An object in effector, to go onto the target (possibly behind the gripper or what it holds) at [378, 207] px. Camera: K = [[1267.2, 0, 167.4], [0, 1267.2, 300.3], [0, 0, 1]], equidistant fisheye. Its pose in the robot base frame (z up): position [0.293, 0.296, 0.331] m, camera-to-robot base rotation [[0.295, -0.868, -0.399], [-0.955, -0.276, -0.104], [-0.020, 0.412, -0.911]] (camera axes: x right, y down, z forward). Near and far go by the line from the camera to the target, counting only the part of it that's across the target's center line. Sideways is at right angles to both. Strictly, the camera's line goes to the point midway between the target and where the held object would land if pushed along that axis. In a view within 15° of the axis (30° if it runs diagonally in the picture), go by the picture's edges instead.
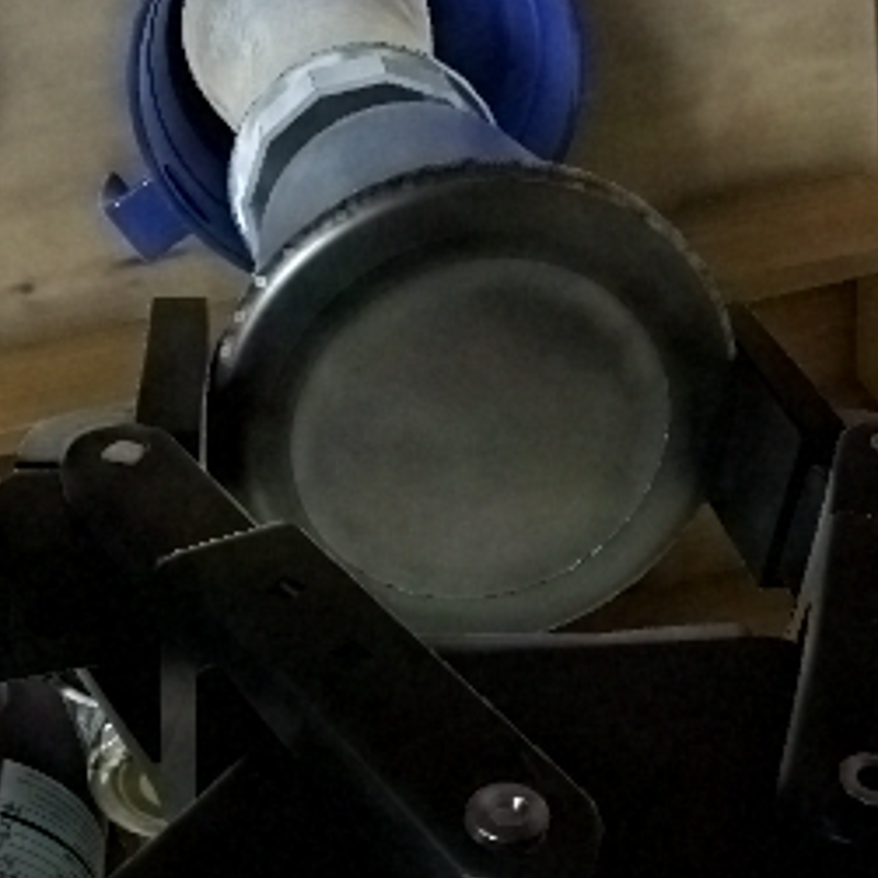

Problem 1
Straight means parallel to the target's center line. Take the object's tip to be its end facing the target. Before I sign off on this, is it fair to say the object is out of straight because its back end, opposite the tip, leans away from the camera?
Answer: No
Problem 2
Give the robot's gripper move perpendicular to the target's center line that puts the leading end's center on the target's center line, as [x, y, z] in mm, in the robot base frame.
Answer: [4.0, 6.3, 0.0]
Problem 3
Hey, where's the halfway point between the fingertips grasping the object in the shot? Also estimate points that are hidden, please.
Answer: x=444, y=345
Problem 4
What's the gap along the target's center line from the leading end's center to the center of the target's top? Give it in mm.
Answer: 2.9 mm
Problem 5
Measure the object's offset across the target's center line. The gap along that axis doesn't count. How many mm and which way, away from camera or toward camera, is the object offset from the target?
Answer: 7.2 mm away from the camera.
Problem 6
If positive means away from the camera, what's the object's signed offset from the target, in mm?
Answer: +7.2 mm
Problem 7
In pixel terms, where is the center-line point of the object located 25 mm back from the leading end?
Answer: x=433, y=309
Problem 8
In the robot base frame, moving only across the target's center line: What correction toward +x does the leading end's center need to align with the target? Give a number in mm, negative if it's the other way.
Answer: 4.0
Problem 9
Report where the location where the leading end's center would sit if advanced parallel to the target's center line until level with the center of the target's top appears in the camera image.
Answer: x=405, y=240
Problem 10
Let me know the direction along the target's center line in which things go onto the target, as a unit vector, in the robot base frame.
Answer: [0.00, 0.00, -1.00]
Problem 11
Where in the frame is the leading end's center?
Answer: x=408, y=247
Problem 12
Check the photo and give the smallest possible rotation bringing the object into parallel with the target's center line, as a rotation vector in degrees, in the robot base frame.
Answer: [1, -1, 0]
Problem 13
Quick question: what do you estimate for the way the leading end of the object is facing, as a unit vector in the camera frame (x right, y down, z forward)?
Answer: [0.03, -0.39, 0.92]
